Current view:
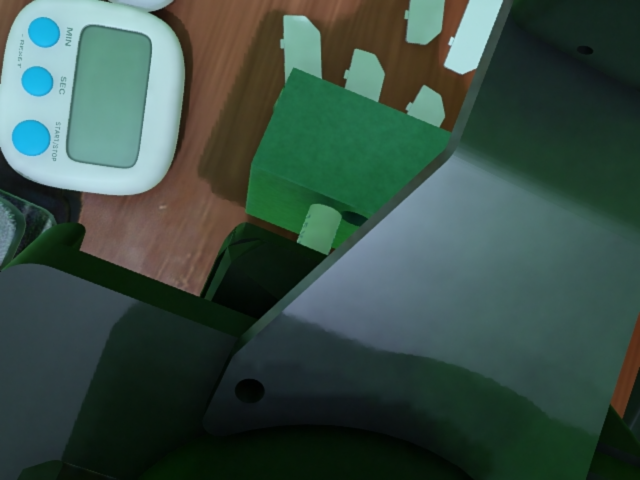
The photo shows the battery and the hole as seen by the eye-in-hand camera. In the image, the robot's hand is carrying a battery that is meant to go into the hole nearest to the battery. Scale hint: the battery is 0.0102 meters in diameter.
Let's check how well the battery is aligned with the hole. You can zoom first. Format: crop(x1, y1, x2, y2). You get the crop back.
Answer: crop(250, 130, 420, 300)
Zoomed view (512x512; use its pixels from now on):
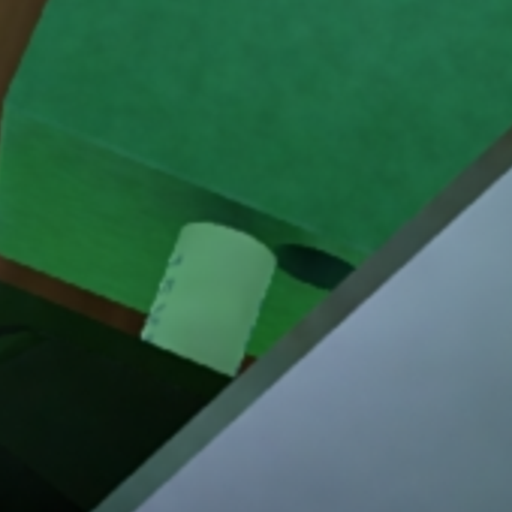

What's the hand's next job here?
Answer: Move the battery 10 mm to the right and 5 mm away from the viewer. Then guide it straight in.

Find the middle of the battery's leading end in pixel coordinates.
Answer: x=230, y=242

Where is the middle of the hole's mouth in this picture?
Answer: x=318, y=269

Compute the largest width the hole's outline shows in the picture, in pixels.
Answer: 104 px

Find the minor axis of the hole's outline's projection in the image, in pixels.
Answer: 37 px

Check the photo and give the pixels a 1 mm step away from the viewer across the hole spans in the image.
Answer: 3.3

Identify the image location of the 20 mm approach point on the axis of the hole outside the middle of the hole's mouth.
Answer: x=255, y=441

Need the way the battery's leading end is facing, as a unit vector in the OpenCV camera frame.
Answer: [0.33, -0.89, 0.31]

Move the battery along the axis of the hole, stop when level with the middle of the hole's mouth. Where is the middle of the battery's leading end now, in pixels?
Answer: x=239, y=219
